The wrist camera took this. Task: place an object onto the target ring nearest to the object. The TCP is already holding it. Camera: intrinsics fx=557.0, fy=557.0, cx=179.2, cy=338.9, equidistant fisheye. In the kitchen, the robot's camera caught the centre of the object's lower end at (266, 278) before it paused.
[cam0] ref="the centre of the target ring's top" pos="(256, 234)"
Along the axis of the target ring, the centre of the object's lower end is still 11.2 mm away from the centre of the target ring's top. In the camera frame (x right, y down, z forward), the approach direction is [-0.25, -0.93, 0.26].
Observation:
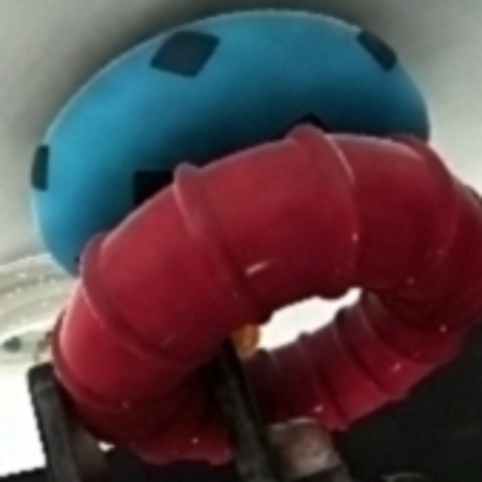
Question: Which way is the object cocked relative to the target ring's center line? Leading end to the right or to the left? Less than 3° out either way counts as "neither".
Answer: Left
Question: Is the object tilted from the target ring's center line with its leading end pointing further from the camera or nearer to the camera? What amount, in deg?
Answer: 15° further
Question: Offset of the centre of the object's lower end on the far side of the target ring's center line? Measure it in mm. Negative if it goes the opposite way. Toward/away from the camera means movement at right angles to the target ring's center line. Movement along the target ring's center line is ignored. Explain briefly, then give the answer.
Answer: Leading end at (266, 278), target ring at (256, 234)
Gap along the axis ≈ 11.2 mm
Pushed straight on, it lands at (251, 235)
Its miss has a component of 1.5 px nearer to the camera
Scale that way ≈ 1.72 px/mm
Offset = 1.5 / 1.72 = 0.9 mm
Answer: -0.9
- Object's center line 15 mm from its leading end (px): (289, 333)
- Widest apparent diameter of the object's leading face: 371 px
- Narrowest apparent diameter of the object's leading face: 219 px
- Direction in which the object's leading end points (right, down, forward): [-0.24, -0.82, 0.51]
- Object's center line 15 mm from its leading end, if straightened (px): (286, 341)
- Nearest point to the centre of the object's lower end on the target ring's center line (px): (271, 278)
